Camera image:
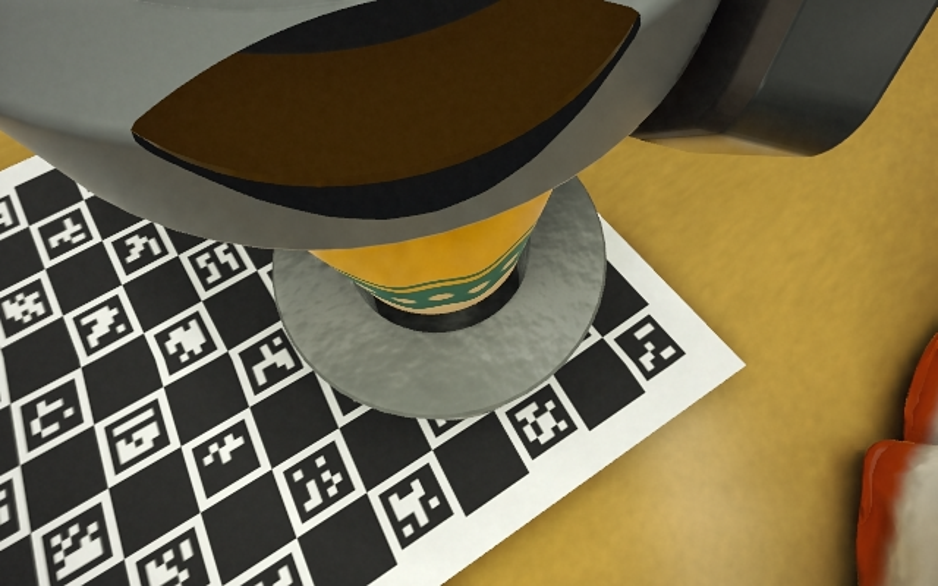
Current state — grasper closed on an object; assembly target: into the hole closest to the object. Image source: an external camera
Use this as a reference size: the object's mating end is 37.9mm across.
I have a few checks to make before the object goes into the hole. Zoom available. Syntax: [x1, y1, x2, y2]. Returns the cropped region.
[120, 0, 680, 560]
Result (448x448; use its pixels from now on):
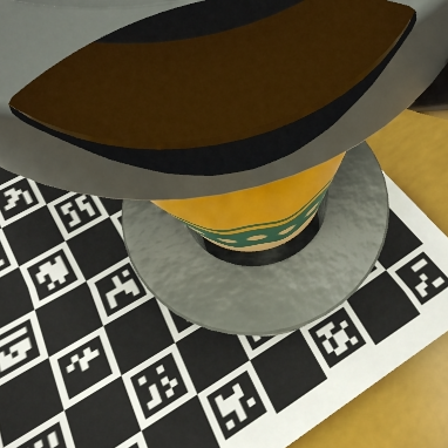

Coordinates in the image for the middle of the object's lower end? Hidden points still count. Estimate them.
(251, 182)

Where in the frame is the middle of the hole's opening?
(254, 194)

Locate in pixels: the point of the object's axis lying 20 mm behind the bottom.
(238, 133)

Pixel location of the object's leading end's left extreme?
(180, 196)

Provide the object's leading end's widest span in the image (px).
144

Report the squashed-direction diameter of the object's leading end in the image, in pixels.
131

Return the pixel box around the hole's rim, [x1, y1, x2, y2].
[181, 133, 328, 266]

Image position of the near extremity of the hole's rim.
(269, 264)

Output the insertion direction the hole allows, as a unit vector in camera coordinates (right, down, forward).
[0.01, 0.33, 0.95]

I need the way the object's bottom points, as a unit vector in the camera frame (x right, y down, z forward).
[0.02, 0.27, 0.96]

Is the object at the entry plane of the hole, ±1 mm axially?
No

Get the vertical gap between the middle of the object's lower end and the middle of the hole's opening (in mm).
6.0

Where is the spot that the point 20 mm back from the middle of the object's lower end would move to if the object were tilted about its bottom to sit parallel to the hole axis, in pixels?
(240, 128)

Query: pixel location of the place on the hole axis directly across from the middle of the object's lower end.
(252, 183)

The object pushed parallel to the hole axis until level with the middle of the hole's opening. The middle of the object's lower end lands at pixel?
(253, 193)

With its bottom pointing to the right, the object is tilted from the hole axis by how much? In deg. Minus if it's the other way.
1

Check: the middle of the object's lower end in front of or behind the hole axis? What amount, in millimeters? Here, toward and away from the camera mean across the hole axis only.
0.5 mm behind

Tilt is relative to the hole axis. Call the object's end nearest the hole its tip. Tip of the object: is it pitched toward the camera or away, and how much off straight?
Away, 3°

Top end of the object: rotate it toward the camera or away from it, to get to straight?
Away
